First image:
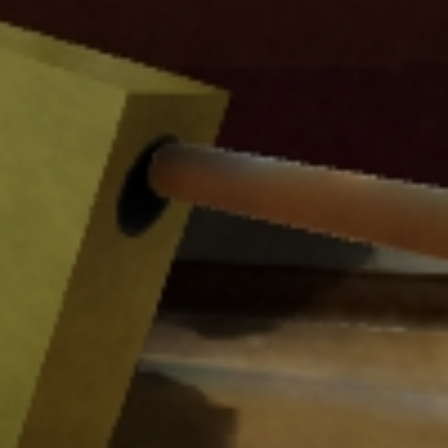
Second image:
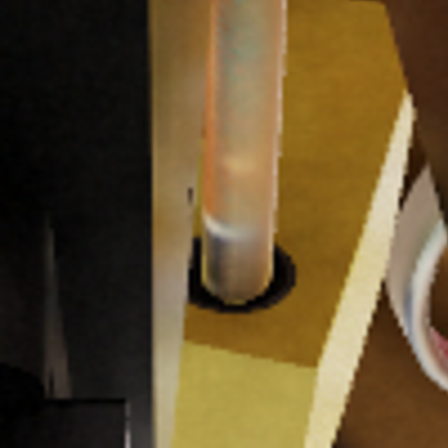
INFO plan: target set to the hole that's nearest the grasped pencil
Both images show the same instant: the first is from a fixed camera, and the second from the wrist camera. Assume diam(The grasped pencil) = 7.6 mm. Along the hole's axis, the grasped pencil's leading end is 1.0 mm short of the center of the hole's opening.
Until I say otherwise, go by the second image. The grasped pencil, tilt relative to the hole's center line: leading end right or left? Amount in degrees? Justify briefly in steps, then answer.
Leading end at (236, 284)
30 mm back along its center line: (243, 97)
If it were straight, that would be at (260, 71)
The difference has a component of 14.4 px left
At about 10.07 px/mm, that's 14.4 / 10.07 = 1.4 mm
Its back end leans asin(1.4 / 30) = 3° that way, so its leading end points right
Answer: right, 3 degrees

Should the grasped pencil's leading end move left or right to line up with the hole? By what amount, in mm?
left, 0.7 mm

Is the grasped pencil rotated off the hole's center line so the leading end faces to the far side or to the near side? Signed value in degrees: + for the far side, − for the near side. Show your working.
Leading end at (236, 284)
30 mm back along its center line: (243, 97)
If it were straight, that would be at (260, 71)
The difference has a component of 24.4 px to the near side
At about 5.34 px/mm, that's 24.4 / 5.34 = 4.6 mm
Its back end leans asin(4.6 / 30) = 9° that way, so its leading end points to the far side
Answer: 9

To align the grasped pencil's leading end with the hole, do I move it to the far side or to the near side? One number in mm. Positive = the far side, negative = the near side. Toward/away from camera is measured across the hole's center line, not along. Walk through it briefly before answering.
The second image: leading end at (236, 284), hole at (231, 271)
The first image: leading end at (158, 167), hole at (150, 186)
Let g be the gap along the axis, d the offset away from the second image's camera, and s the offset to the right in the second image
s ≈ 0.7 mm
In the second image it looks -1.5 mm out along the axis: 0.75 g + 0.66 d = -1.5
In the first image it looks -2.8 mm across the axis (down is positive): 0.91 d + 0.43 s = -2.8
Solving: g = 1.0 mm, d = -3.4 mm
Answer: 3.4
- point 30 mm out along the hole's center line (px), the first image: (385, 281)
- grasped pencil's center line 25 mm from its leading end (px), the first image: (365, 209)
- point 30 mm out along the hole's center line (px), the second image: (254, 61)
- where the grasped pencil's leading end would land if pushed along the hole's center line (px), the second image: (235, 291)
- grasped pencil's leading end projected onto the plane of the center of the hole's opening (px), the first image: (152, 165)
